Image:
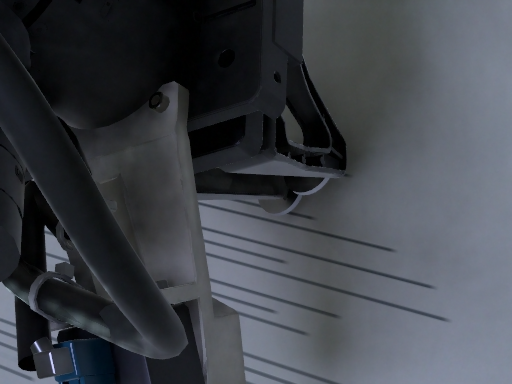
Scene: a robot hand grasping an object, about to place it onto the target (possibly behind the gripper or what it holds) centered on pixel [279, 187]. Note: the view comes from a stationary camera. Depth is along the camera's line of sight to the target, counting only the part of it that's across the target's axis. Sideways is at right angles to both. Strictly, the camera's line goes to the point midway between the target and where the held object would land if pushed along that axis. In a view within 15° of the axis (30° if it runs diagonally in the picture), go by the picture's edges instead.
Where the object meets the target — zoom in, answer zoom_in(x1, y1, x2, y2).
zoom_in(210, 20, 430, 240)
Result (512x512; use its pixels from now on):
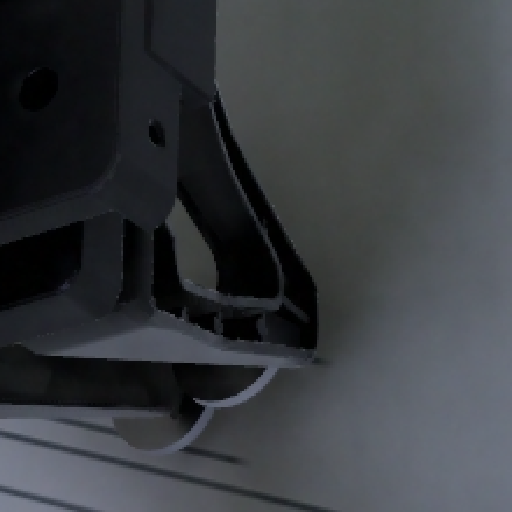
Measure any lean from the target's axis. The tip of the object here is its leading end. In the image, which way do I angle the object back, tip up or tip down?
Tip up
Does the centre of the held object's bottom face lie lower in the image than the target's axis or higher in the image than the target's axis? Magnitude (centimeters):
1.05 cm higher
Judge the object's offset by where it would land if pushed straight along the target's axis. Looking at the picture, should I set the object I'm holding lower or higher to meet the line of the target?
lower
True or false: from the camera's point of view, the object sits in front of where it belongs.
True
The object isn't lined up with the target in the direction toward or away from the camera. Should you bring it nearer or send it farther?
Farther
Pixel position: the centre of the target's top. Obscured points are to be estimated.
[160, 388]
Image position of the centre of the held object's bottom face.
[237, 349]
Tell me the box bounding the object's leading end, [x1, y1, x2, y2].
[182, 289, 293, 410]
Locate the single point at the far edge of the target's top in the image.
[117, 366]
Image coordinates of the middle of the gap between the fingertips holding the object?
[235, 352]
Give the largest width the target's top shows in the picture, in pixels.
130
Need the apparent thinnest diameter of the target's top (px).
95
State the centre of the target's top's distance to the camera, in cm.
53.0 cm
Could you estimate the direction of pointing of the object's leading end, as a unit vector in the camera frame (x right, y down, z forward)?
[0.57, 0.39, 0.72]
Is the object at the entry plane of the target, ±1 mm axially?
Yes
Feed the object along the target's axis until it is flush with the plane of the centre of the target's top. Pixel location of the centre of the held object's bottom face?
[240, 351]
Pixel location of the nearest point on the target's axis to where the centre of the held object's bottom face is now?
[157, 386]
